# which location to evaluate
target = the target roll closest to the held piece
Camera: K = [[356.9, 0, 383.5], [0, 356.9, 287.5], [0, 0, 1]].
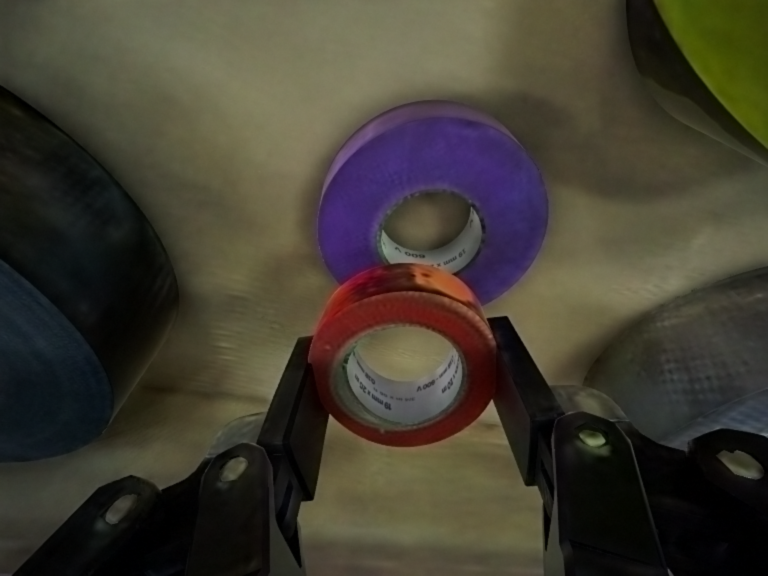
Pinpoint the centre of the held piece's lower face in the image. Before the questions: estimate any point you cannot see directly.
(403, 340)

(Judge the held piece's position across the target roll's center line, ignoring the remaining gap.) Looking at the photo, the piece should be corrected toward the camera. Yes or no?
Yes

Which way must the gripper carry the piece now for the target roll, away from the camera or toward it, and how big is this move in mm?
Toward the camera, 18.7 mm.

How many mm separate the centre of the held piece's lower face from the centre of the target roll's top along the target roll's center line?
24.5 mm

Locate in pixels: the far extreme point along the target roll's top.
(437, 320)

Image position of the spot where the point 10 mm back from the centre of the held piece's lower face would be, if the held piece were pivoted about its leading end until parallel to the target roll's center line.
(404, 367)

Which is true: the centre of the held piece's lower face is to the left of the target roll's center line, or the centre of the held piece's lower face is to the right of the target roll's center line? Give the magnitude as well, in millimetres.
12.3 mm left

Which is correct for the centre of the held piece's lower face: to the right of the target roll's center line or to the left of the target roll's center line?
Left

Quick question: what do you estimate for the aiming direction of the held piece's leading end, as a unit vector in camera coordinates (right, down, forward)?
[0.02, -0.45, 0.89]

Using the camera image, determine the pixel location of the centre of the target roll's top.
(432, 240)

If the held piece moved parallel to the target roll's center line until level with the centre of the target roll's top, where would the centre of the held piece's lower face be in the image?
(400, 288)

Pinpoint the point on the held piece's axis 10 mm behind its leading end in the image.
(404, 361)

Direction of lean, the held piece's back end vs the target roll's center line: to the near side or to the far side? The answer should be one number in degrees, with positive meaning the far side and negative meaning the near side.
-13

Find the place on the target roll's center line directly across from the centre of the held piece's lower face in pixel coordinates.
(441, 290)
